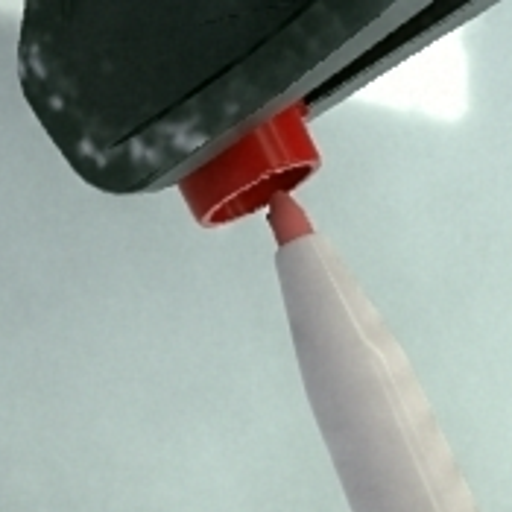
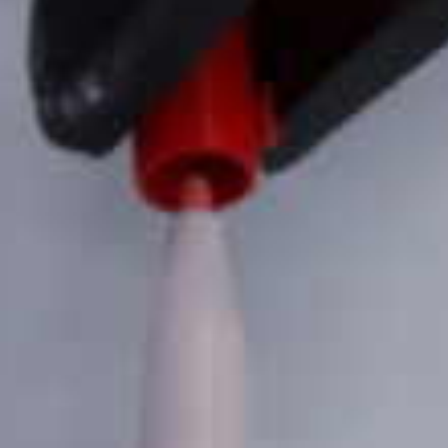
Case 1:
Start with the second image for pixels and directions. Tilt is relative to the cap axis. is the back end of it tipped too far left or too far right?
left
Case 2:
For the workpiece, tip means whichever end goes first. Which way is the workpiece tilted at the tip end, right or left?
Right
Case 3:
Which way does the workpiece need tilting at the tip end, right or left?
Left
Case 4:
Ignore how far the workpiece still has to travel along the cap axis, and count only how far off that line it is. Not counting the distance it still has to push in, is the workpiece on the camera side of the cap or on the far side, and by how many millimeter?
On the camera side, 2.2 mm.
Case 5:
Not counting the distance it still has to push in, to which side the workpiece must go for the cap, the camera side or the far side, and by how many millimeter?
To the far side, 2.2 mm.
